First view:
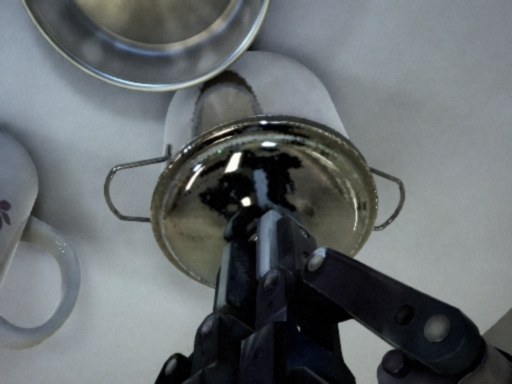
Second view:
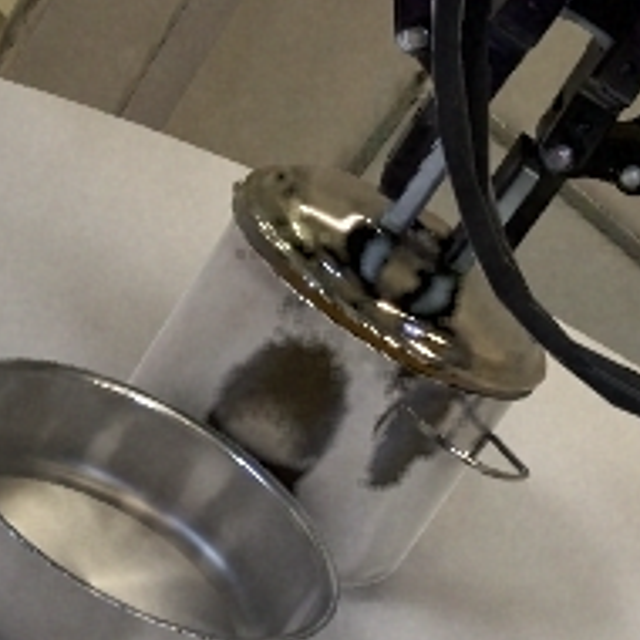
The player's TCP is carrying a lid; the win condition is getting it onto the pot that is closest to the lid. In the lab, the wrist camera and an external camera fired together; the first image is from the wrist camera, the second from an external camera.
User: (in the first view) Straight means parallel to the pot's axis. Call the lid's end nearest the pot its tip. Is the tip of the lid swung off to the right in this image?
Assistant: Yes.
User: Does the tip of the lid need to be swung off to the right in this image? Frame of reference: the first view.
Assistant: No.
